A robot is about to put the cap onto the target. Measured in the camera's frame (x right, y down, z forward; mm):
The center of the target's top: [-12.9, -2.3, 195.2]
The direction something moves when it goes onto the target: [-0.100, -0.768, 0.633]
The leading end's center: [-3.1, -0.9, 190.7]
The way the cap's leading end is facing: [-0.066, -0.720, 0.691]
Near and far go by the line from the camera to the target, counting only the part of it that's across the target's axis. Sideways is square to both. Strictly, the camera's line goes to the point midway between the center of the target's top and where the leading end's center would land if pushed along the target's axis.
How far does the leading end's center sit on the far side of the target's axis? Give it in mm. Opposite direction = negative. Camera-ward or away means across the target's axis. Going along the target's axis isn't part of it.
-2.3
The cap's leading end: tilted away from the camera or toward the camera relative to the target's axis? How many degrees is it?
away, 4°
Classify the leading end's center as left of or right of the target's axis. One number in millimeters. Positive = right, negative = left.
9.5
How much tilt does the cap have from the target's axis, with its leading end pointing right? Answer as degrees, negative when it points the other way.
2
